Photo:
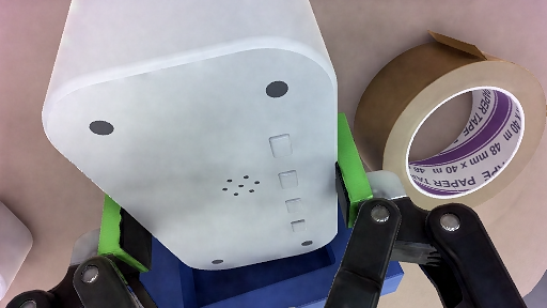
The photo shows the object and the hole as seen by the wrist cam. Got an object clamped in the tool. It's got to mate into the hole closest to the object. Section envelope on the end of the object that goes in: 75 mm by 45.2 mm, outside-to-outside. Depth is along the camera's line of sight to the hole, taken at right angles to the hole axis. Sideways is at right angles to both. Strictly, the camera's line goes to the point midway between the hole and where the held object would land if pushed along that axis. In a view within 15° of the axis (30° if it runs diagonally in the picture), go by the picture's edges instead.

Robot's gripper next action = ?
Twist the object 7 degrees counterclockwise, as seen from its rear end. Shift the object 10 mm left and 6 mm to the near side. Then push it straight in.
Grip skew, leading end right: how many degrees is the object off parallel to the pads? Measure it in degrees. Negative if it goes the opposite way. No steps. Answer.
0
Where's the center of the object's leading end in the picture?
(261, 222)
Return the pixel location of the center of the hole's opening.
(250, 241)
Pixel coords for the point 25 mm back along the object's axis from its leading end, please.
(252, 201)
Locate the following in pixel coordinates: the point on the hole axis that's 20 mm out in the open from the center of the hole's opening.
(242, 226)
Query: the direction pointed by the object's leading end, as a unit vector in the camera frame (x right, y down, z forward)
[0.14, 0.55, 0.82]
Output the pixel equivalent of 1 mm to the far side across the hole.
1.7
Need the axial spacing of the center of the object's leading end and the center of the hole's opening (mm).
4 mm
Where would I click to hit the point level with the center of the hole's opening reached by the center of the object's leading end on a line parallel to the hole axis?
(262, 225)
